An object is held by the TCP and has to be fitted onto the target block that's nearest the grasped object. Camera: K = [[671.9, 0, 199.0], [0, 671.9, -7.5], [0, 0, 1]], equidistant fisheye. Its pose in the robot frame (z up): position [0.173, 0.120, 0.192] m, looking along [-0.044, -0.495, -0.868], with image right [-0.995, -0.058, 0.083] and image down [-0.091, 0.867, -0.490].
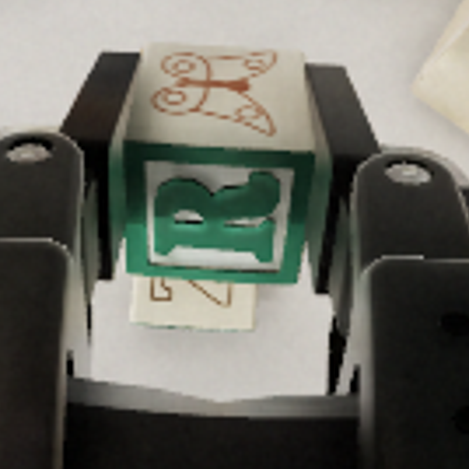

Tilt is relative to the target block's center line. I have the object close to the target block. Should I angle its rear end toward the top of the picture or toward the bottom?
Bottom
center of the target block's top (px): (197, 265)
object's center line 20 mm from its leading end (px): (220, 138)
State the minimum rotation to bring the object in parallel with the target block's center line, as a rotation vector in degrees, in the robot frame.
[-36, -5, 0]
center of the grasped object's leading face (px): (215, 223)
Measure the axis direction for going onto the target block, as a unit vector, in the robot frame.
[0.00, 0.00, -1.00]
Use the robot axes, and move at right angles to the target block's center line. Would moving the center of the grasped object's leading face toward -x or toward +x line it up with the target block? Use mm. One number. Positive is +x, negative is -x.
0
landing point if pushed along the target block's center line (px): (199, 248)
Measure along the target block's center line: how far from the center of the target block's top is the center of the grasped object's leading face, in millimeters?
Hard to tell when looking along the axis: about 28 to 45 mm. A side view would settle it.
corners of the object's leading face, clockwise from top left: (146, 167), (291, 175), (299, 288), (123, 277)
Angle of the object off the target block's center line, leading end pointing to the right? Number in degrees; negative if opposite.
2
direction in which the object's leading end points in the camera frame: [-0.03, 0.91, 0.41]
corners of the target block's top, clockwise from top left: (139, 197), (262, 206), (257, 332), (128, 324)
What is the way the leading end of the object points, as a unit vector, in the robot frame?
[-0.07, 0.59, -0.81]
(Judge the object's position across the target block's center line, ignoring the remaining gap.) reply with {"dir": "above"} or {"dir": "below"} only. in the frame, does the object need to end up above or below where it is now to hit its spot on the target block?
{"dir": "below"}
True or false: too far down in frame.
False
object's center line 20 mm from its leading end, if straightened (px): (228, 202)
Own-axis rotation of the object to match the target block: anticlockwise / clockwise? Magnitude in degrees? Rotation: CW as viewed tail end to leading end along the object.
2° anticlockwise
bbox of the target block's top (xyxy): [128, 197, 262, 332]
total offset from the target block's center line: 4 mm
